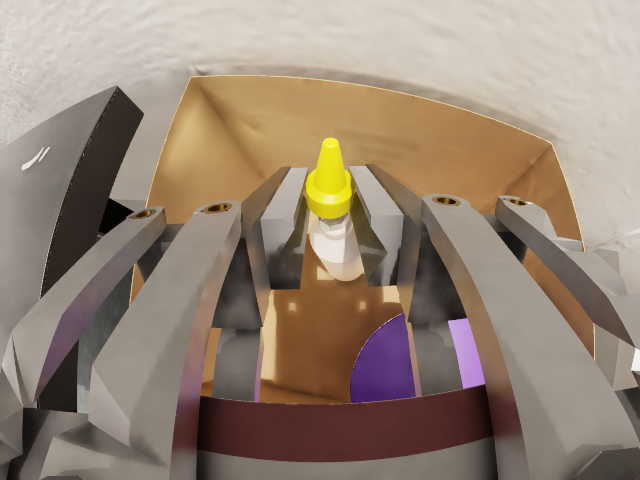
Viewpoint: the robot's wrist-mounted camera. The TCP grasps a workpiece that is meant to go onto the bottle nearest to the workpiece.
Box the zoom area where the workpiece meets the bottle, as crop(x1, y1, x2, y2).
crop(260, 100, 420, 260)
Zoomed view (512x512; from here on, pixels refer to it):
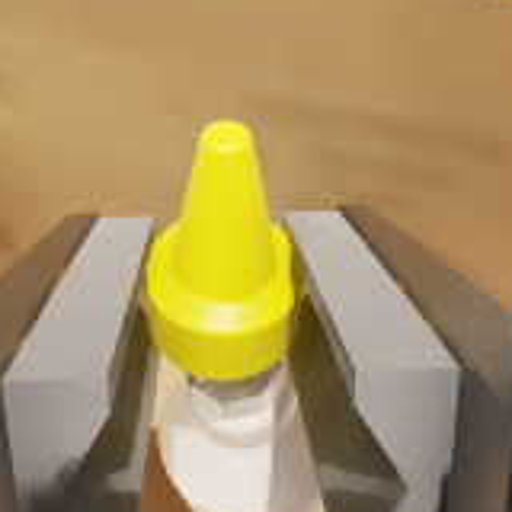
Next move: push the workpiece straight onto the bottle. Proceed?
Not yet. Tilt the workpiece's back end 10° to the left and 9° toward the viewer, pivoting on its lower end. Then push it straight on.
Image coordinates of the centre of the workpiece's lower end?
(223, 319)
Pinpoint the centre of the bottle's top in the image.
(231, 355)
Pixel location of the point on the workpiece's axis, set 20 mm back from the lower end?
(224, 221)
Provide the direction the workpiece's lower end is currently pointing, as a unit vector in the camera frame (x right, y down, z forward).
[0.02, 0.45, 0.89]
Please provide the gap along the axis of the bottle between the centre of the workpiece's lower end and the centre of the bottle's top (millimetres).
13.9
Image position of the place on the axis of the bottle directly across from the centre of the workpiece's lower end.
(220, 317)
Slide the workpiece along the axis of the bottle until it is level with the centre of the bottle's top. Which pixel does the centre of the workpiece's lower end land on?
(233, 357)
